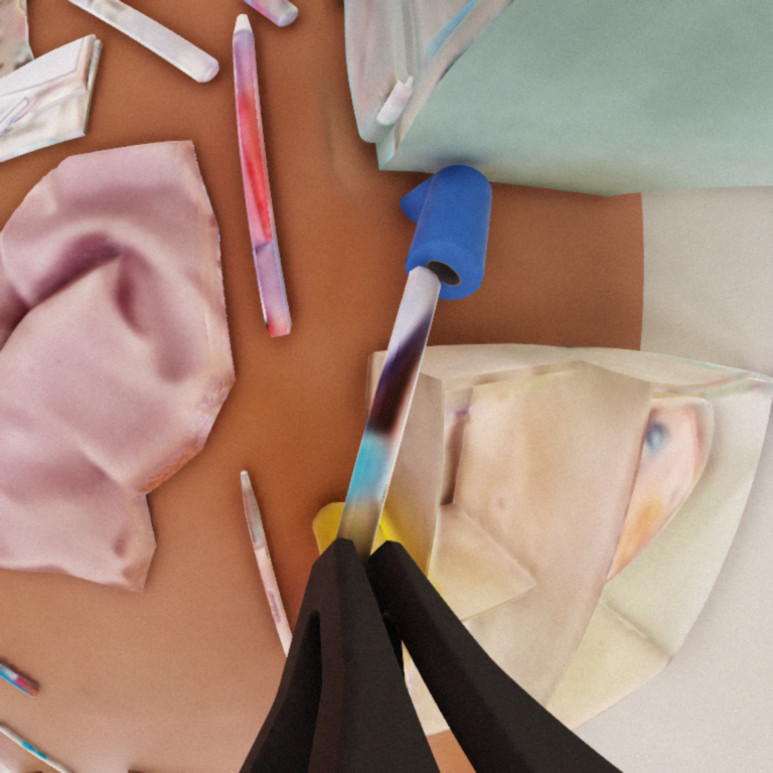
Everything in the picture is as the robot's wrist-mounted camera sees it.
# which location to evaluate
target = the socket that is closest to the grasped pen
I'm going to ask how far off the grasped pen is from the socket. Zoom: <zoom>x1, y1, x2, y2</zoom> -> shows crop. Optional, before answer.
<zoom>320, 240, 490, 410</zoom>
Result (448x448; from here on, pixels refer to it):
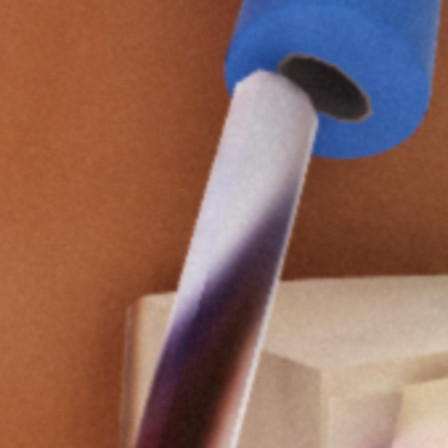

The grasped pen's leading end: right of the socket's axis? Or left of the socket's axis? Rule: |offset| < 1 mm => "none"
Left

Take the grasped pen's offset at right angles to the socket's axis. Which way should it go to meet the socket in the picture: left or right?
Right

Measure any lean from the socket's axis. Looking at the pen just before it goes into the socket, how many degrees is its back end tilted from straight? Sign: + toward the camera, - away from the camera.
-15°

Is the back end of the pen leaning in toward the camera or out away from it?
away

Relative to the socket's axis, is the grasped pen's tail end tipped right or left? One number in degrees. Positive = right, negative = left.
0

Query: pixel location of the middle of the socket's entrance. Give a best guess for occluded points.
[325, 89]

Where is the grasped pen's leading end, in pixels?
[282, 85]

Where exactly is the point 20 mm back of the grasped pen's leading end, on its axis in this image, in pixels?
[233, 274]

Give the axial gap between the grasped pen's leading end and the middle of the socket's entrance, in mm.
1

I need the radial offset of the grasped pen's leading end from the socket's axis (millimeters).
4
